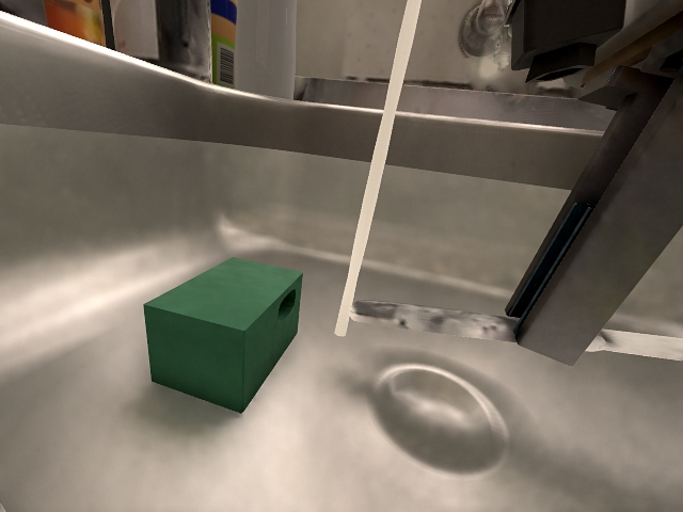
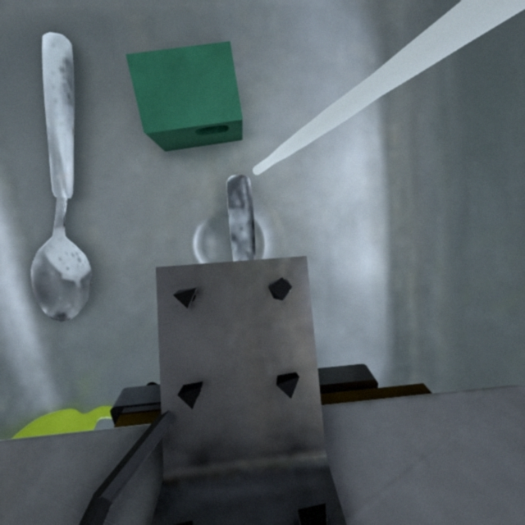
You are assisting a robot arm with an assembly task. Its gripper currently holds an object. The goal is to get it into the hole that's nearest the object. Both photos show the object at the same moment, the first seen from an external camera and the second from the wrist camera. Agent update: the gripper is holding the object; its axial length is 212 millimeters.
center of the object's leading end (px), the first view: (351, 308)
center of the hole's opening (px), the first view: (287, 305)
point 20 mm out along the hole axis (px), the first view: (327, 315)
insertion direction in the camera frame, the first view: [-0.97, -0.19, 0.18]
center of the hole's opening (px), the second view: (212, 130)
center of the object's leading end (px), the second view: (238, 176)
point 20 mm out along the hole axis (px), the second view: (218, 163)
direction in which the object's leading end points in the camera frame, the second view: [-0.07, -1.00, -0.01]
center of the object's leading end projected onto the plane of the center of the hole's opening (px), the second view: (229, 127)
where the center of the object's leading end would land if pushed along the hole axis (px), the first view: (295, 295)
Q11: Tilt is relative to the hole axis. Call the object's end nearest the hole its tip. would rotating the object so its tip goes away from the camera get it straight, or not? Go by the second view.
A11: no
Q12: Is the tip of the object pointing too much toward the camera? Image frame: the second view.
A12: No
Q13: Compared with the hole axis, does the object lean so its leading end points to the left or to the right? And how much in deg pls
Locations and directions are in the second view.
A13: right, 6 degrees
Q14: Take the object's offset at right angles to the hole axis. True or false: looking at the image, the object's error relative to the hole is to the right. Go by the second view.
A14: True
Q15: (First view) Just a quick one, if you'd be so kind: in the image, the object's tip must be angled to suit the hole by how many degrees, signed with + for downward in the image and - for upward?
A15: -5°
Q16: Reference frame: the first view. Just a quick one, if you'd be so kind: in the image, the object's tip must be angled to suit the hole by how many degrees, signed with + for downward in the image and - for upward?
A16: -5°
